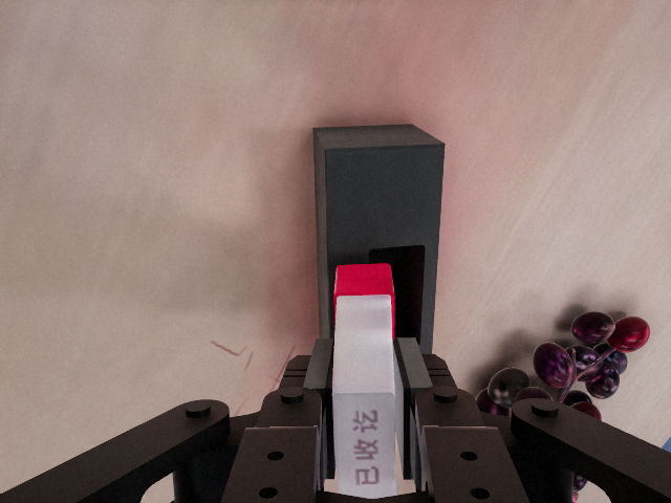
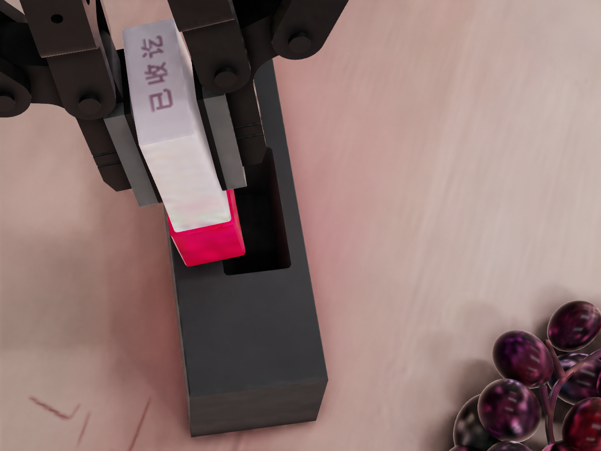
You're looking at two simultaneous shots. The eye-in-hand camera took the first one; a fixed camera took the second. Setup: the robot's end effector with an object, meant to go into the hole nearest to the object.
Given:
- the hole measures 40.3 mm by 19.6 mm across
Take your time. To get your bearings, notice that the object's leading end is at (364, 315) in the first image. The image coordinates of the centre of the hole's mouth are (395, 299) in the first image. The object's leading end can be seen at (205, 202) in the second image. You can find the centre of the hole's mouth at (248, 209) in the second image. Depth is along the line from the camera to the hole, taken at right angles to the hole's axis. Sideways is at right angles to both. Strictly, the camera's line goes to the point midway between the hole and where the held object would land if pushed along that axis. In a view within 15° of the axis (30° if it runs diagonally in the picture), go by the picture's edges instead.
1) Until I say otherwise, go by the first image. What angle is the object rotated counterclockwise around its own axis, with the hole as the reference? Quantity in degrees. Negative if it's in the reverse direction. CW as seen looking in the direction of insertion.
1
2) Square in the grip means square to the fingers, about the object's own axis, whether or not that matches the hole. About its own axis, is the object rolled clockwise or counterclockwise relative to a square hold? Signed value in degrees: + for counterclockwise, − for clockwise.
1
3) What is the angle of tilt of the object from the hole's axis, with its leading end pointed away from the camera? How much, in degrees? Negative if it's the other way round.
4
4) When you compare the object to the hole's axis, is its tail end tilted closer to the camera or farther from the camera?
closer
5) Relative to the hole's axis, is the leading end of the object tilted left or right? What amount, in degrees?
9° right
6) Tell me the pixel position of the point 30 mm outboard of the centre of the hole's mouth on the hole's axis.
(418, 345)
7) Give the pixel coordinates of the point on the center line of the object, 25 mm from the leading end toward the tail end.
(365, 357)
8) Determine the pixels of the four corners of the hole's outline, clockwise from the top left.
(368, 248), (425, 244), (420, 346), (367, 350)
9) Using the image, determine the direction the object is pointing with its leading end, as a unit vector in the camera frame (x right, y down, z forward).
[0.04, -0.37, 0.93]
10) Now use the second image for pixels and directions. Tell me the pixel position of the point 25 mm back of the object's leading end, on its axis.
(189, 161)
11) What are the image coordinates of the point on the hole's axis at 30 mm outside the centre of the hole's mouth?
(252, 160)
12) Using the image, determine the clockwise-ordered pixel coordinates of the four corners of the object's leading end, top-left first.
(167, 151), (225, 139), (246, 255), (185, 268)
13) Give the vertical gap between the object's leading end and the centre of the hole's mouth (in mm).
9
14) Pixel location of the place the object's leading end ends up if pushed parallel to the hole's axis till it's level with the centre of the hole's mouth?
(205, 215)
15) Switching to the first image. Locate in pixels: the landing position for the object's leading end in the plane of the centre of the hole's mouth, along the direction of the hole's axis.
(360, 303)
